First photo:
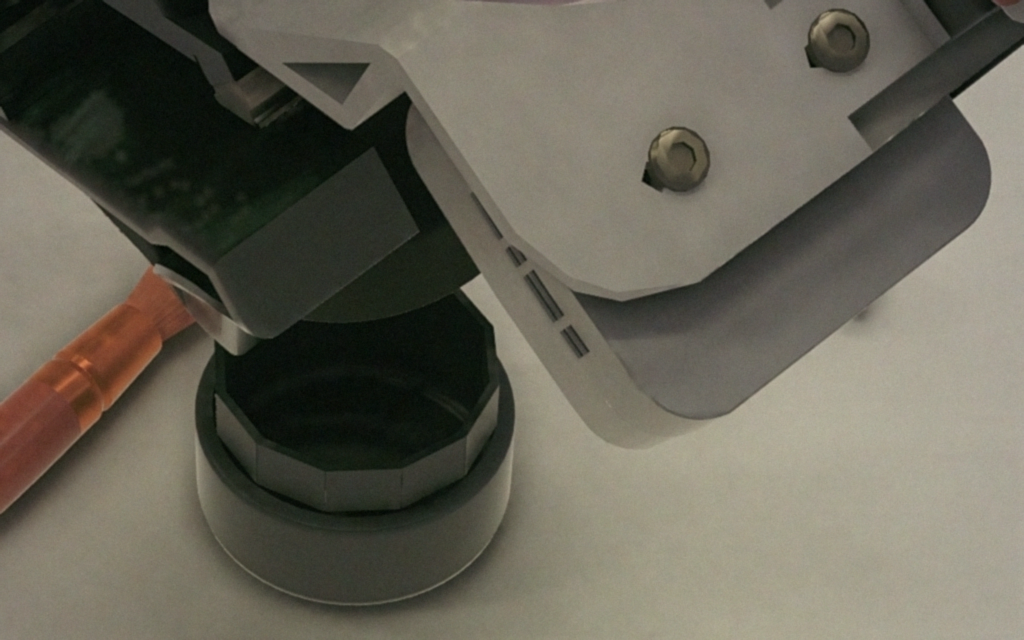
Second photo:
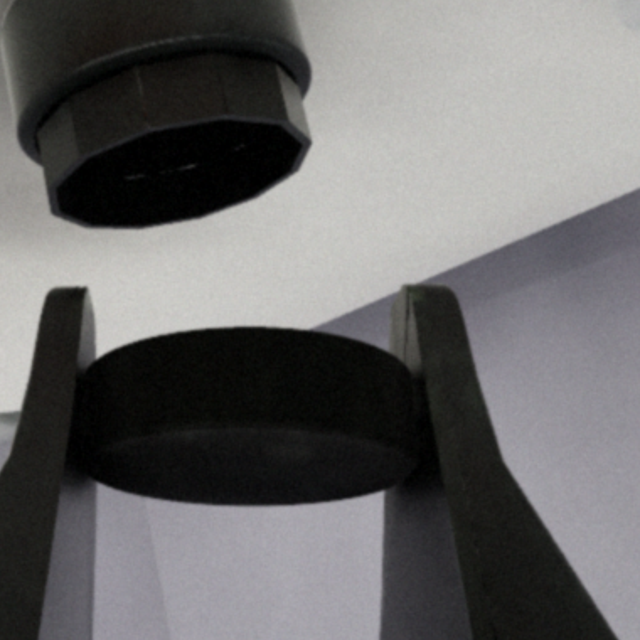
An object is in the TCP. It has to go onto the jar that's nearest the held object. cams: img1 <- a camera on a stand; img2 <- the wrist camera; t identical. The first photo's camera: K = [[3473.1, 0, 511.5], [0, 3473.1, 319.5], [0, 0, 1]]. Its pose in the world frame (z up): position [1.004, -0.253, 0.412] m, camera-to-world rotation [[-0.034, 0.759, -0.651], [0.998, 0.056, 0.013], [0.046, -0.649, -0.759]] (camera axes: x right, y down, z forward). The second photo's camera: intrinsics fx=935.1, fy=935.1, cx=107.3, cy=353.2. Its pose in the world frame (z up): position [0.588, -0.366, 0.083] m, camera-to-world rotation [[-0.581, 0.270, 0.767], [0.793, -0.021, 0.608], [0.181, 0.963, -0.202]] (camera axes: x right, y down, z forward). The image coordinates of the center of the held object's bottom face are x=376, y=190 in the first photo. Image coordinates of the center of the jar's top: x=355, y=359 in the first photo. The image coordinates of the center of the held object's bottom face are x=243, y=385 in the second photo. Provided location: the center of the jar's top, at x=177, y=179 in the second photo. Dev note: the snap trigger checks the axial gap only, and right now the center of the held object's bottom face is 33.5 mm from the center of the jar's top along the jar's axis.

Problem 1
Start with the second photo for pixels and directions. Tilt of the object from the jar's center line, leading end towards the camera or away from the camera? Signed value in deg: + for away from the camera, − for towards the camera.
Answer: 11

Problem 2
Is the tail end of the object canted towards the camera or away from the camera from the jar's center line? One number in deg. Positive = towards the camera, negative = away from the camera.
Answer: 11

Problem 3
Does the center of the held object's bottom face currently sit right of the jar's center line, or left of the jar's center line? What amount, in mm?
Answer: Right, 3.1 mm

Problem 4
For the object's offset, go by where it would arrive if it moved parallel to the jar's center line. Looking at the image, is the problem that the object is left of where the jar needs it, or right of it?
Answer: It's right of it.
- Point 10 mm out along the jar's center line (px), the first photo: x=356, y=313
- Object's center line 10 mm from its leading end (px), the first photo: x=357, y=141
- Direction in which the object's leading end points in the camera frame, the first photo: [0.22, 0.64, 0.74]
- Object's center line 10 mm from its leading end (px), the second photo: x=243, y=452
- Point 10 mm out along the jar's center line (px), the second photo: x=190, y=240
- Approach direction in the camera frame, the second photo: [-0.18, -0.96, 0.20]
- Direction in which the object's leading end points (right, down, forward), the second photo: [0.04, -0.93, 0.35]
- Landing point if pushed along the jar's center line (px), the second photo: x=197, y=175
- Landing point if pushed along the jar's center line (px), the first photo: x=372, y=348
